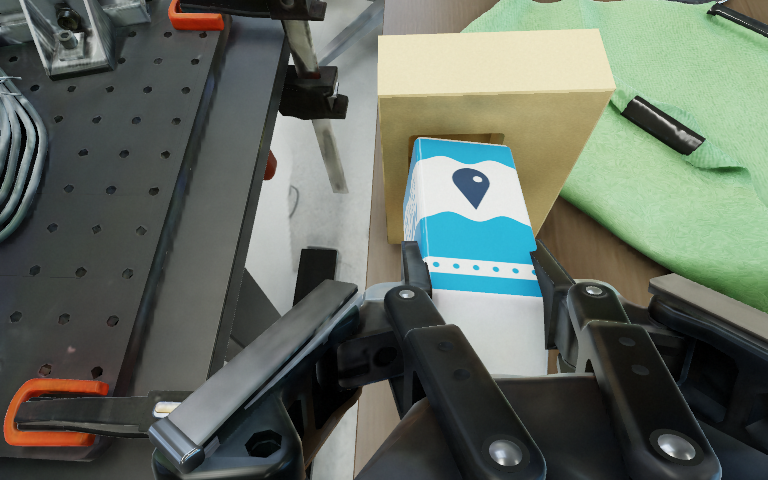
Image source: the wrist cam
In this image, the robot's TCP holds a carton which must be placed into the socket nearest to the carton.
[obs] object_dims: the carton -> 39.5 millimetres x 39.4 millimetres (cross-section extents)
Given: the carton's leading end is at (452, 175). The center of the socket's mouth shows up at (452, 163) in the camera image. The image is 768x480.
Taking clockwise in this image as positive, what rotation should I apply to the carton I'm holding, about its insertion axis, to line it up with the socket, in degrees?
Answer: -8°
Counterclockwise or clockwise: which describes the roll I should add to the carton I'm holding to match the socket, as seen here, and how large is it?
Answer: Counterclockwise, 8°.
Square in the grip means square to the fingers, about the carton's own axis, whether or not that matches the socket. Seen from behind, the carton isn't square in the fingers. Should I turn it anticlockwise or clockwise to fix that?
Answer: anticlockwise
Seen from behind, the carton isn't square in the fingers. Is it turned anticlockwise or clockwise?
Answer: clockwise
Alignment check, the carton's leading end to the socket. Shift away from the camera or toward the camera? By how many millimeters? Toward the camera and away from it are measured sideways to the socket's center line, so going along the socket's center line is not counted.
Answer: away, 4.6 mm
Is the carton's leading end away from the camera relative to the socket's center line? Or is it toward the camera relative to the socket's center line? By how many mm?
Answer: toward, 4.6 mm
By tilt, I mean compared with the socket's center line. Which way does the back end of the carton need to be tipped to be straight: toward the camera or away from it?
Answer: The back end needs to be tipped away from the camera.
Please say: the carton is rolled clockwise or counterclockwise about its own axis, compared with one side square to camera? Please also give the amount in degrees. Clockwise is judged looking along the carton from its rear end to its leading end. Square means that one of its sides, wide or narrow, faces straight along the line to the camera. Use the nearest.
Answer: clockwise, 18 degrees
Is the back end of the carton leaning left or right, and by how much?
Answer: Right, 2°
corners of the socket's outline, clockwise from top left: (408, 135), (506, 132), (490, 186), (407, 188)
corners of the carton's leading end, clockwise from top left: (415, 134), (509, 143), (484, 210), (403, 204)
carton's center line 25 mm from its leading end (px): (458, 216)
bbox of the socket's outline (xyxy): [407, 132, 506, 188]
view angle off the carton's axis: 41 degrees
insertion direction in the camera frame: [0.00, -0.89, 0.45]
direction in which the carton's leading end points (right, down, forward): [0.01, -0.75, 0.67]
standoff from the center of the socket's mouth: 9.8 mm
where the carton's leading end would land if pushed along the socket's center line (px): (451, 157)
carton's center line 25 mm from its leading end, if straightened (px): (457, 226)
